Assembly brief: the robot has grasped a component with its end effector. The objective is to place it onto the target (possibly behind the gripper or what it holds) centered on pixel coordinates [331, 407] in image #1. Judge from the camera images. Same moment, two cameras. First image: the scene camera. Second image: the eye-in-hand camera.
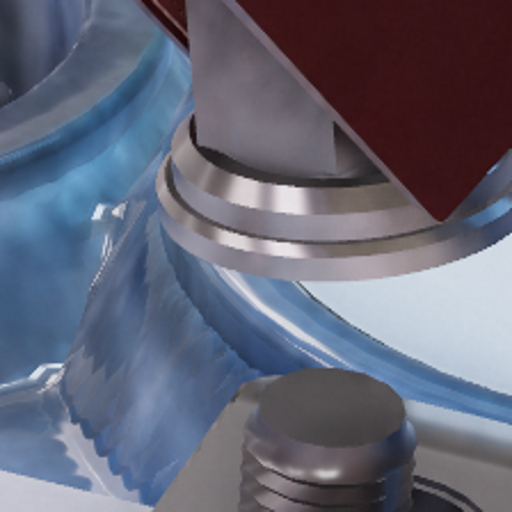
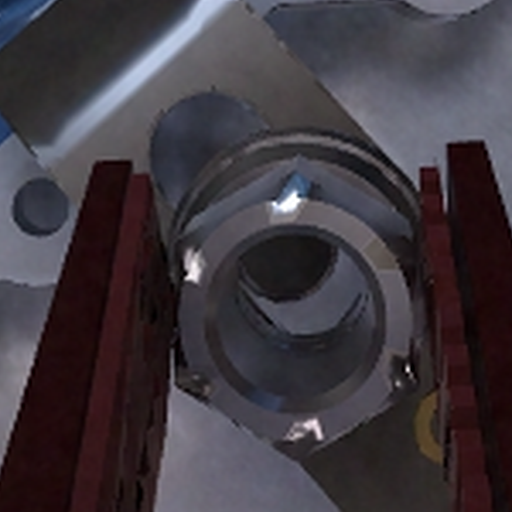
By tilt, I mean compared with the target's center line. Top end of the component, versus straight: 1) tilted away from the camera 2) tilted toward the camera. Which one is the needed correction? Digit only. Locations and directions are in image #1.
2

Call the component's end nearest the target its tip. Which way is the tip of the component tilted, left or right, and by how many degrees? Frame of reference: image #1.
Right, 7 degrees
